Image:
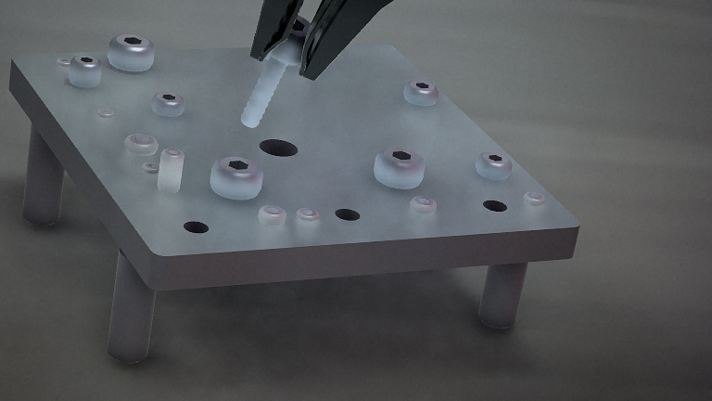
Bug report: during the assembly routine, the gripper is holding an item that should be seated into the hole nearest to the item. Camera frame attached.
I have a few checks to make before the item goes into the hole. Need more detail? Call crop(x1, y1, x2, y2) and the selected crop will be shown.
crop(150, 0, 410, 260)
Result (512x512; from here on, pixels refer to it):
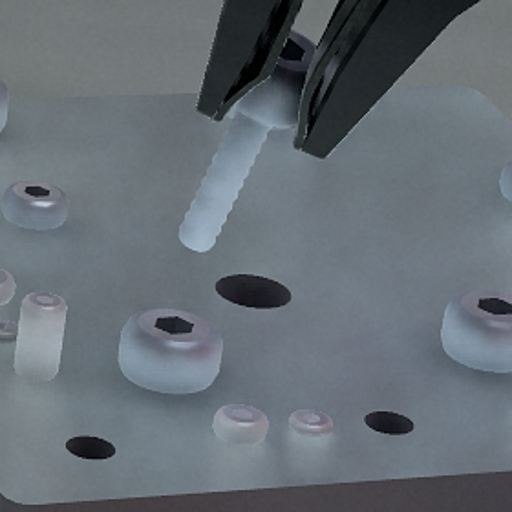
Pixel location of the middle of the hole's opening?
(253, 291)
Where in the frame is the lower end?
(194, 240)
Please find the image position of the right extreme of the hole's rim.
(291, 297)
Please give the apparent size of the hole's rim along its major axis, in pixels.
77
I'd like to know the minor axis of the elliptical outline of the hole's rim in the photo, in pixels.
32
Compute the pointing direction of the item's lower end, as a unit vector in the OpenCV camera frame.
[-0.39, 0.72, 0.57]
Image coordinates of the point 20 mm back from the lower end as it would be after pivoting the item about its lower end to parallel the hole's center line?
(216, 94)
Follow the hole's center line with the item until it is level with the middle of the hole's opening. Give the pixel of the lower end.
(185, 303)
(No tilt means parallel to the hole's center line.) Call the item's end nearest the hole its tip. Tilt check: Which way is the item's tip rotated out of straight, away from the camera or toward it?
The tip is rotated 11° away from the camera.
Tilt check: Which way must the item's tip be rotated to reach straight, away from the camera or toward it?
The tip must be rotated 11° toward the camera.
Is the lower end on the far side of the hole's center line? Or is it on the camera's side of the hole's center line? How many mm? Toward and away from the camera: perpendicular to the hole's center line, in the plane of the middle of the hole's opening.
6.7 mm to the camera's side
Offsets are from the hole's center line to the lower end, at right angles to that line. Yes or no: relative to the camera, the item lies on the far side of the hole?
No
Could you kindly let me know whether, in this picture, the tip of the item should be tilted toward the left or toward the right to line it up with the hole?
The tip should be tilted toward the right.
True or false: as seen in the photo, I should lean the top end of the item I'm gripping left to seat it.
True
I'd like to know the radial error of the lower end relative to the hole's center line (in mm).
10.7
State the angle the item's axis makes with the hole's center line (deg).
18
